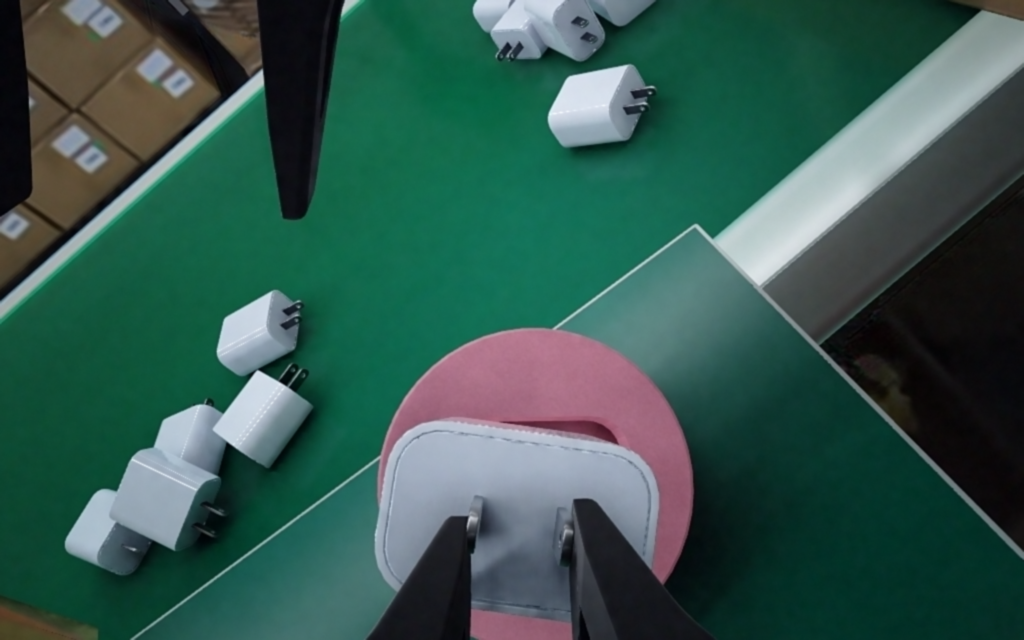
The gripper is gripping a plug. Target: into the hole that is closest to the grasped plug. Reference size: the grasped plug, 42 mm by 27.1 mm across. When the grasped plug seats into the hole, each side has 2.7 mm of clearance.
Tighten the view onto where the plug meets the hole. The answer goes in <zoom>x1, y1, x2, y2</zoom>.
<zoom>310, 240, 710, 640</zoom>
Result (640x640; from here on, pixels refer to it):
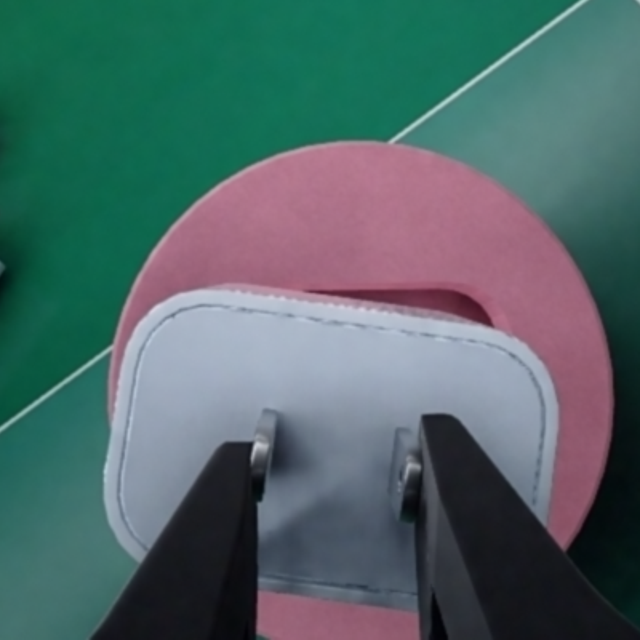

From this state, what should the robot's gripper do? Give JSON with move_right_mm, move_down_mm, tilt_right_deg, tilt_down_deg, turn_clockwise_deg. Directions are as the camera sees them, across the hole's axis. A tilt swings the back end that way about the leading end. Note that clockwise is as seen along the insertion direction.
{"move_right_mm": 5.4, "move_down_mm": -1.3, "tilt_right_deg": 0, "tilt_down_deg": -5, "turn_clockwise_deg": -9}

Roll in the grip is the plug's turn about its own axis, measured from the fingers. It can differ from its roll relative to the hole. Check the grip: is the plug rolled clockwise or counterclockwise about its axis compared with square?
clockwise
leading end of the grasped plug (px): [327, 403]
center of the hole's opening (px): [361, 389]
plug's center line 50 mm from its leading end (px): [333, 464]
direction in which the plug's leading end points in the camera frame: [-0.01, 0.11, 0.99]
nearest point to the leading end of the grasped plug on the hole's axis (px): [369, 392]
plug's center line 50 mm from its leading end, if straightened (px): [331, 416]
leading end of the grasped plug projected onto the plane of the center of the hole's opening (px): [326, 398]
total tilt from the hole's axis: 4.7°
